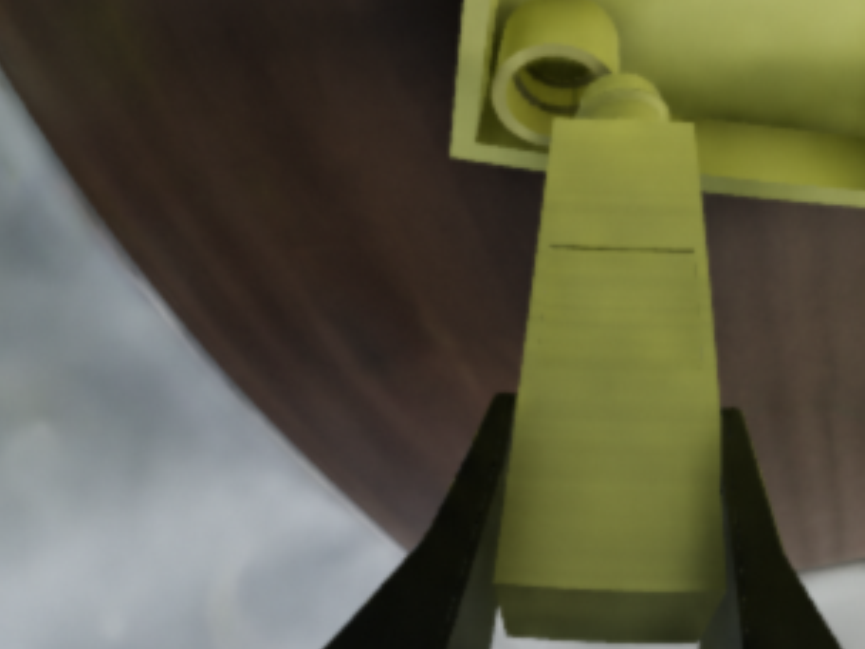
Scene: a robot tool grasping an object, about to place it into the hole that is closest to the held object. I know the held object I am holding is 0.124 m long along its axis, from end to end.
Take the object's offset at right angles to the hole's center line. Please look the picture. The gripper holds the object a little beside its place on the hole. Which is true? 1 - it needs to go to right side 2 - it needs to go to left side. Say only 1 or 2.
2

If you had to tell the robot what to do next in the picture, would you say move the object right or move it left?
I'd say move it left.
